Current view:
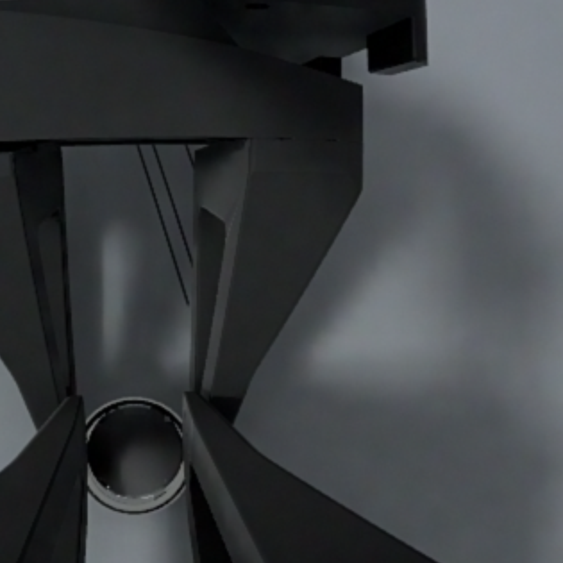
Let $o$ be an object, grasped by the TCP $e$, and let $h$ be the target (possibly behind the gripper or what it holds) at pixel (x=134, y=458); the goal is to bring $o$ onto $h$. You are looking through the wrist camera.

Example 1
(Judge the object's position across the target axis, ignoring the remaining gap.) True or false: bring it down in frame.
True
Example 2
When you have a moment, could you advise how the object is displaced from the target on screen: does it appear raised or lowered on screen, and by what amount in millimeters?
Raised, 2.3 mm
